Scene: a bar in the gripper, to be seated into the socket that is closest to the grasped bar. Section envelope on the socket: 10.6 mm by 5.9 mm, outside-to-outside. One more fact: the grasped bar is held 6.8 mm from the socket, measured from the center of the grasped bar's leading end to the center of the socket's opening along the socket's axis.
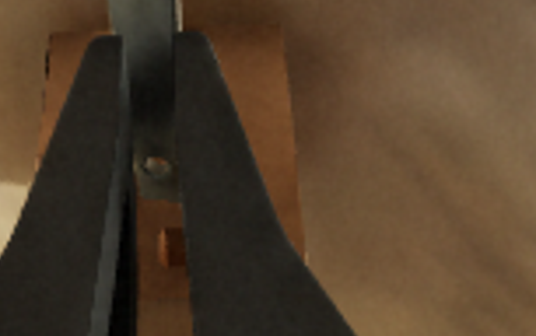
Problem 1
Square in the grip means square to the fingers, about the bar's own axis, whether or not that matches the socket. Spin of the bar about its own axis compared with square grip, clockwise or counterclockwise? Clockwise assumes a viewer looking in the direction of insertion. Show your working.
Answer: Across its leading end, its midline runs from (141, 192) to (190, 198)
Square in the fingers, that would run from (140, 196) to (191, 193)
So it's rolled about 14° clockwise
Answer: Clockwise
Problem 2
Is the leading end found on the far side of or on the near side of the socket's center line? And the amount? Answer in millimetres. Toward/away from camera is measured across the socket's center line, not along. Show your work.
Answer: Leading end at (165, 195), socket at (206, 246)
Gap along the axis ≈ 6.8 mm
Pushed straight in, it lands at (169, 238)
Its miss has a component of 10.2 px to the far side
Scale that way ≈ 6.56 px/mm
Offset = 10.2 / 6.56 = 1.6 mm
Answer: Far side, 1.6 mm
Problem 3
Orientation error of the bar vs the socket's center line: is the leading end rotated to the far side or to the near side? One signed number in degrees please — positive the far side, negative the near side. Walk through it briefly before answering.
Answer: Leading end at (165, 195)
20 mm back along its center line: (151, 56)
If it were straight, that would be at (155, 55)
The difference has a component of 1.1 px to the near side
At about 6.18 px/mm, that's 1.1 / 6.18 = 0.2 mm
Its back end leans asin(0.2 / 20) = 1° that way, so its leading end points to the far side
Answer: +1
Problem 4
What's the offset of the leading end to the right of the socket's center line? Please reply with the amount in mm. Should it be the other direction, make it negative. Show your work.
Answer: Leading end at (165, 195), socket at (206, 246)
Gap along the axis ≈ 6.8 mm
Pushed straight in, it lands at (169, 238)
Its miss has a component of 36.9 px left
Scale that way ≈ 8.89 px/mm
Offset = 36.9 / 8.89 = 4.2 mm
Answer: -4.2
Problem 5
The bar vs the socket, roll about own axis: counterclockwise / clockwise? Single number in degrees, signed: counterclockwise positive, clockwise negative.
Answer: -13
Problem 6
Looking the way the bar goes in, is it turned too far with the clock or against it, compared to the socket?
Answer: With it
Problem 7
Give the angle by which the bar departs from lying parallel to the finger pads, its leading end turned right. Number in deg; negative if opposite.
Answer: +1
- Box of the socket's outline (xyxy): [159, 225, 254, 267]
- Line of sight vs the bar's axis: 45 degrees
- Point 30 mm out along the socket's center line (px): (195, 37)
